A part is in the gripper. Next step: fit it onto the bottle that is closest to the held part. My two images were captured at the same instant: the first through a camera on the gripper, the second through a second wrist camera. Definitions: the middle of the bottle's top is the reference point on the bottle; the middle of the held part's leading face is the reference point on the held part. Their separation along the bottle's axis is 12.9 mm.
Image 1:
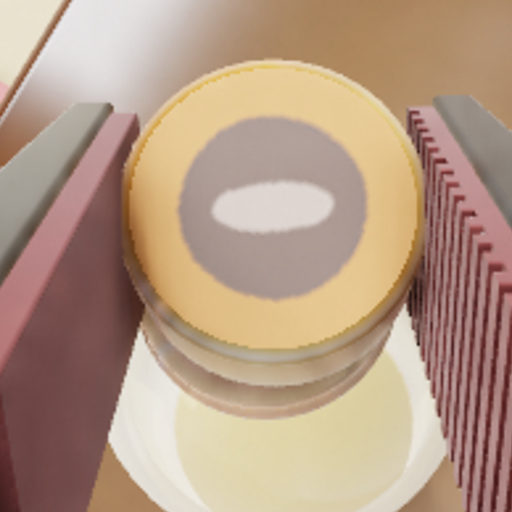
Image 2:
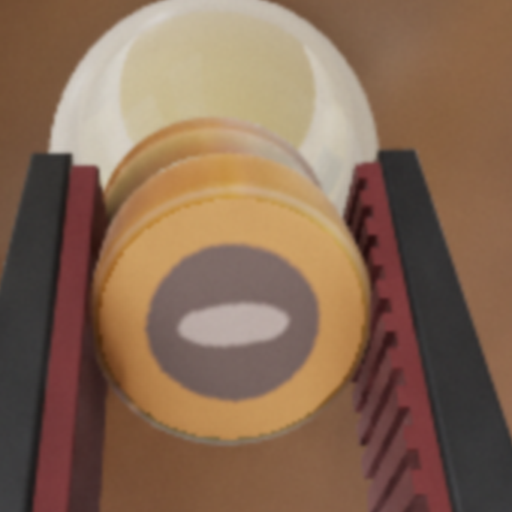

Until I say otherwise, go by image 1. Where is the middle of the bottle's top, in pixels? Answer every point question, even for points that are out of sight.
[264, 277]
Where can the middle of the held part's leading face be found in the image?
[274, 245]
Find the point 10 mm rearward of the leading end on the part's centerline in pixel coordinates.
[273, 218]
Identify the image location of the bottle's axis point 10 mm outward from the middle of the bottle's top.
[259, 254]
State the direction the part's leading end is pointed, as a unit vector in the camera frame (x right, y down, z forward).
[0.01, 0.09, 1.00]
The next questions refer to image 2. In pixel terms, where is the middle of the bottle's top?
[214, 244]
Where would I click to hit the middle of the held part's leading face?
[228, 277]
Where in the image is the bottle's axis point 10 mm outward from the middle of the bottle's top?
[214, 269]
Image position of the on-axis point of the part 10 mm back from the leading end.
[232, 310]
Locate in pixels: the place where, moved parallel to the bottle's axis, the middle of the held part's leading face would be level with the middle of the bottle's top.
[227, 243]
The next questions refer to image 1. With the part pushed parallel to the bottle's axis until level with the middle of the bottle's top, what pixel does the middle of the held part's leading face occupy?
[278, 276]
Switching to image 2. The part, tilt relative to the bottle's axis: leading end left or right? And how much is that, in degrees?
Left, 2 degrees
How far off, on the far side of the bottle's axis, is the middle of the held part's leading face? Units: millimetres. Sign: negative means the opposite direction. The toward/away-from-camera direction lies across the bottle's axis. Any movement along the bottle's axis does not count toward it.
0
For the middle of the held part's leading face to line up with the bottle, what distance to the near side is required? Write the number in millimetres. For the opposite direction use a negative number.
0
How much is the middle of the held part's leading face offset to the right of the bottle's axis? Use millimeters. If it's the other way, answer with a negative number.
2
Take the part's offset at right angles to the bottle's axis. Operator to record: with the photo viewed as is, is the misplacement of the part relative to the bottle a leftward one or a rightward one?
Rightward
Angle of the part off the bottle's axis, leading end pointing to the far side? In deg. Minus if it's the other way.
-1
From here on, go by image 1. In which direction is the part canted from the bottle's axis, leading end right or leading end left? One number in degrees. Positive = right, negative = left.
-1
